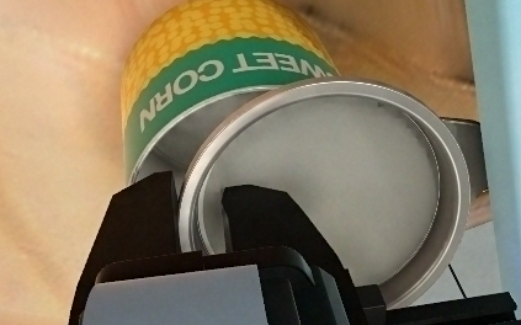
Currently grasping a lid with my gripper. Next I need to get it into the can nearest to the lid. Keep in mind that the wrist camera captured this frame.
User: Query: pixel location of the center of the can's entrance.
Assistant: (260, 202)

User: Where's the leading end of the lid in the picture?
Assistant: (319, 201)

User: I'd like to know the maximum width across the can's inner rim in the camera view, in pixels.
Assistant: 255

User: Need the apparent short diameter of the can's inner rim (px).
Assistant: 198

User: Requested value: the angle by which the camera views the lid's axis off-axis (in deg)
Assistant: 32

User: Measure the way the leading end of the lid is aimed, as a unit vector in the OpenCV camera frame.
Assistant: [-0.16, -0.43, 0.89]

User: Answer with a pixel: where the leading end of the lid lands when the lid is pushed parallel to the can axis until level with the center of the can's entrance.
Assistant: (311, 180)

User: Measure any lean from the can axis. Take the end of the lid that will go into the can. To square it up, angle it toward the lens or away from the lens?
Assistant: Toward the lens

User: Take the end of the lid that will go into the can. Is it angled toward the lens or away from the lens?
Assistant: Away from the lens

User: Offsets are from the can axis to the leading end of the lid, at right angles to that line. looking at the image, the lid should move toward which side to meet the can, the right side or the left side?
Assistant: the left side

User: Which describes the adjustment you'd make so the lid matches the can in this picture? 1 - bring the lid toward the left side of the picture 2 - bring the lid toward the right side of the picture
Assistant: 1

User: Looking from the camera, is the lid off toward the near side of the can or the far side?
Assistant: Near side

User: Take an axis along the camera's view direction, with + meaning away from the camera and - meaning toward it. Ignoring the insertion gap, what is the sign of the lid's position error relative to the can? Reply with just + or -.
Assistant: -

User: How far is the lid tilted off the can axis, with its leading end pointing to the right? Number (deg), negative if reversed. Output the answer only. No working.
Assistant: 0

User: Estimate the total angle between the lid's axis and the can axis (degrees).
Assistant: 9
